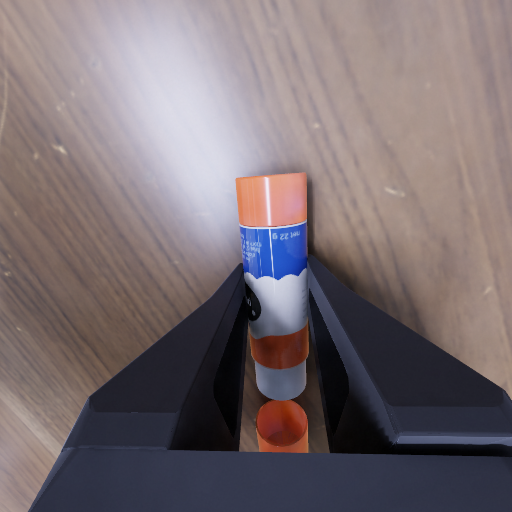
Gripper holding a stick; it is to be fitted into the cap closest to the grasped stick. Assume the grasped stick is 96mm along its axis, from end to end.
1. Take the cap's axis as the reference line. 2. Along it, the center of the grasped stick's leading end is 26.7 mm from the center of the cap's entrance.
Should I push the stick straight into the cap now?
No. Shift the stick 1.7 mm left. Then push it straight in.
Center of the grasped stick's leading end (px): [281, 379]
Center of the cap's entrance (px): [281, 420]
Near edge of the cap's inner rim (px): [283, 444]
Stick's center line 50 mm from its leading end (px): [276, 286]
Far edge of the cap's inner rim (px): [279, 399]
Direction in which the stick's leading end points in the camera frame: [0.07, 0.95, 0.30]
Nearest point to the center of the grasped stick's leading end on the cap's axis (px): [277, 379]
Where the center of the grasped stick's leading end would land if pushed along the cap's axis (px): [284, 420]
